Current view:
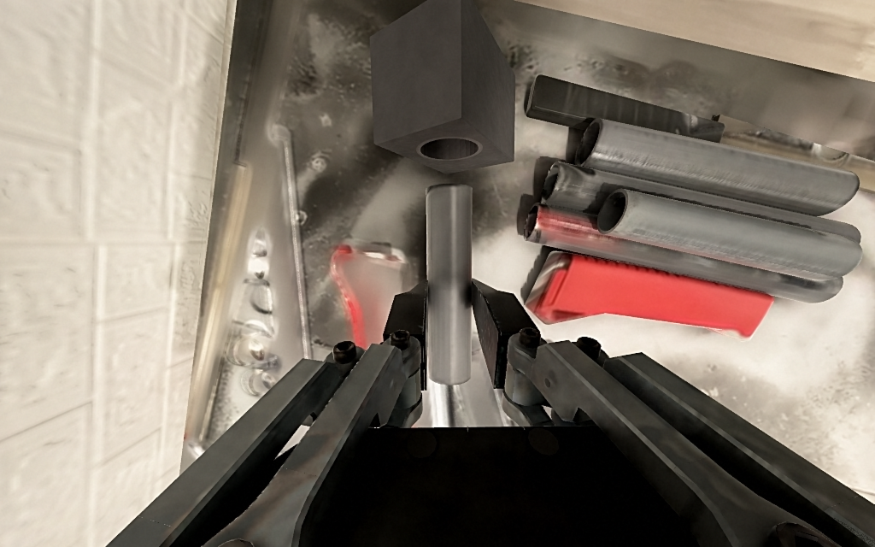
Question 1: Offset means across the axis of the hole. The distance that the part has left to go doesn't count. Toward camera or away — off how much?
6.2 mm away from the camera.

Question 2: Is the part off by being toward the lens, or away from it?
Away from the lens, 6.2 mm.
